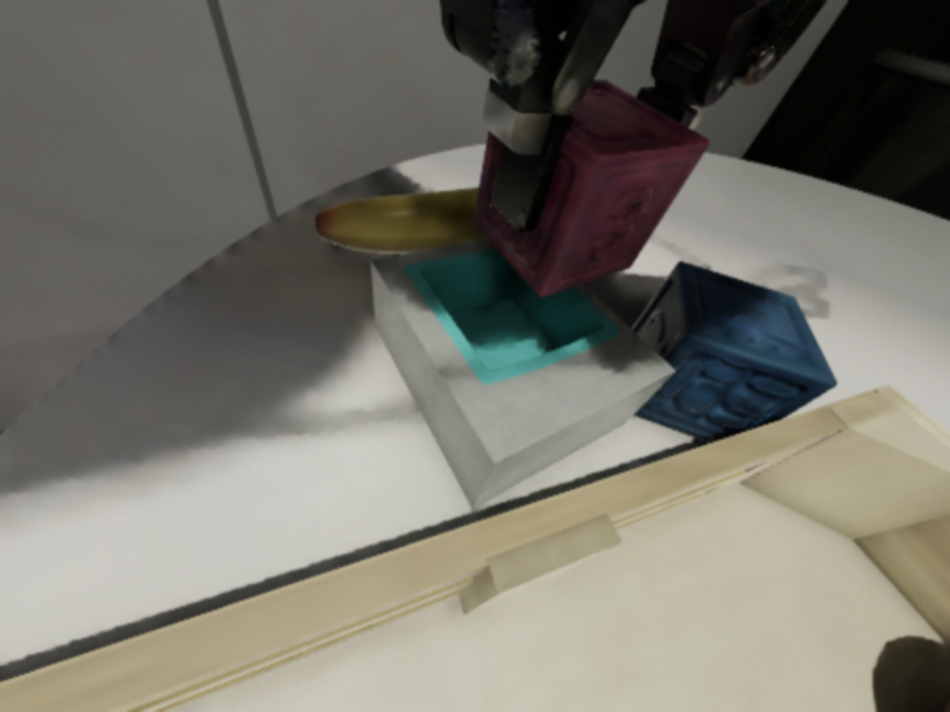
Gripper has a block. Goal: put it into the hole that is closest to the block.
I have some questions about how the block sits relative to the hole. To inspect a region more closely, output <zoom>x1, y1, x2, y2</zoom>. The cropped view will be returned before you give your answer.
<zoom>280, 0, 780, 500</zoom>
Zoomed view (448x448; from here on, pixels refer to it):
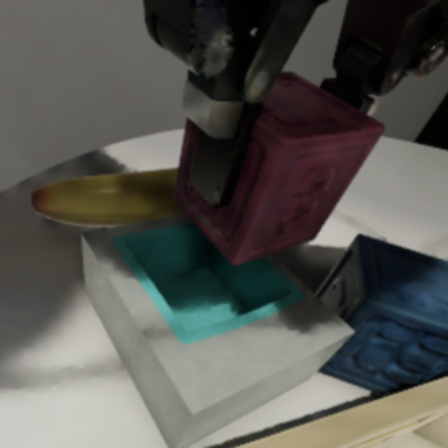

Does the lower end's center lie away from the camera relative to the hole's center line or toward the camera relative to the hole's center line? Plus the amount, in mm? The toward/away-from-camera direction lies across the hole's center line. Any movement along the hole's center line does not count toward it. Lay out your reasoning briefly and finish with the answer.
Lower end at (242, 220), hole at (207, 268)
Gap along the axis ≈ 9.7 mm
Pushed straight in, it lands at (236, 236)
Its miss has a component of 39.1 px away from the camera
Scale that way ≈ 1.19 px/mm
Offset = 39.1 / 1.19 = 32.9 mm
Answer: away, 32.9 mm

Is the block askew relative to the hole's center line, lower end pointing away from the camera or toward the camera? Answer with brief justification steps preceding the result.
If it were straight, the block would be seen about 61° from end-on
It's seen about 57° from end-on
Its top leans 61 - 57 = 4° toward the camera, so its lower end points away from the camera
Answer: away

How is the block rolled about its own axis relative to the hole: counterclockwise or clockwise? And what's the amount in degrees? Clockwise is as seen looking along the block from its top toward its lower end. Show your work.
Across its lower end, its midline runs from (213, 191) to (276, 254)
Matched to the hole, that would run from (214, 190) to (276, 254)
So it's rolled about 1° counterclockwise
Answer: counterclockwise, 1°
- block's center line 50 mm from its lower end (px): (286, 109)
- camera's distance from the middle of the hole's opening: 14.7 cm
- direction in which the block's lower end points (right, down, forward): [-0.16, 0.59, 0.79]
